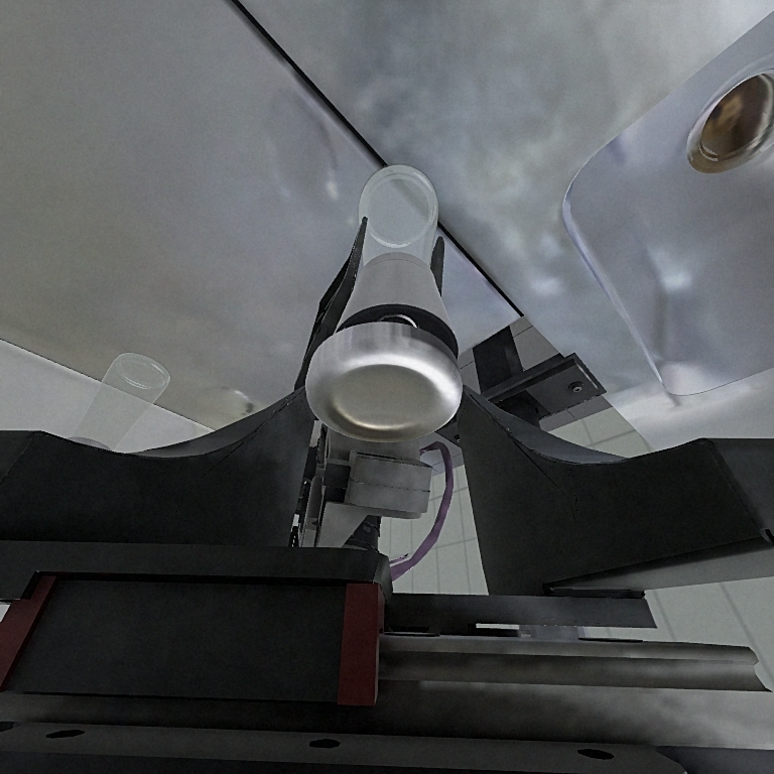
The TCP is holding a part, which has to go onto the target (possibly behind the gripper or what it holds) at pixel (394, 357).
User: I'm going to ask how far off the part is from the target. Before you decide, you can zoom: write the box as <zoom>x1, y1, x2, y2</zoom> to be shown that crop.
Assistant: <zoom>250, 180, 540, 470</zoom>
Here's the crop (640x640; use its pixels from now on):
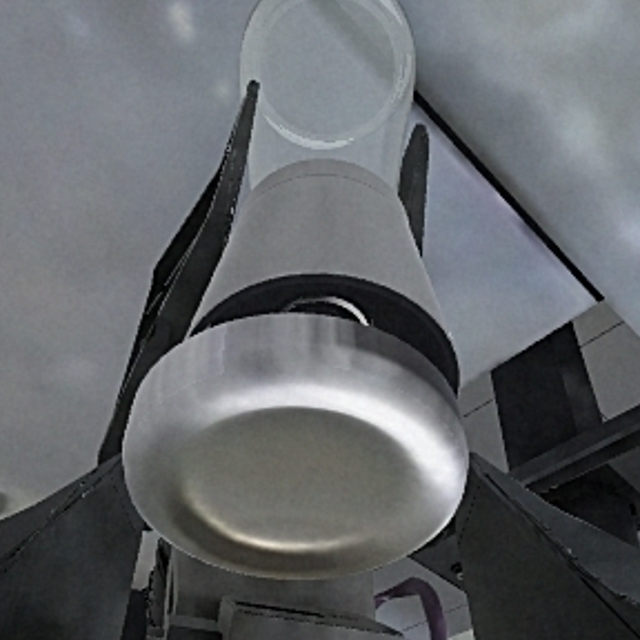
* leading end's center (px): [296, 444]
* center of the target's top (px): [318, 390]
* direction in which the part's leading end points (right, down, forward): [0.02, -0.76, 0.65]
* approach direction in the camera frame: [0.04, -0.76, 0.65]
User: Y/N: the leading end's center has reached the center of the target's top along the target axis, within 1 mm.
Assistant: no
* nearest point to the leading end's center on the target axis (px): [316, 460]
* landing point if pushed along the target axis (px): [299, 374]
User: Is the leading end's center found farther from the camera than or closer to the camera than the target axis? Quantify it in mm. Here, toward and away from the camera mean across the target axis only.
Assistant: closer, 5 mm
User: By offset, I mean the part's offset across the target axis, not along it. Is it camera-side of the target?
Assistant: Yes.
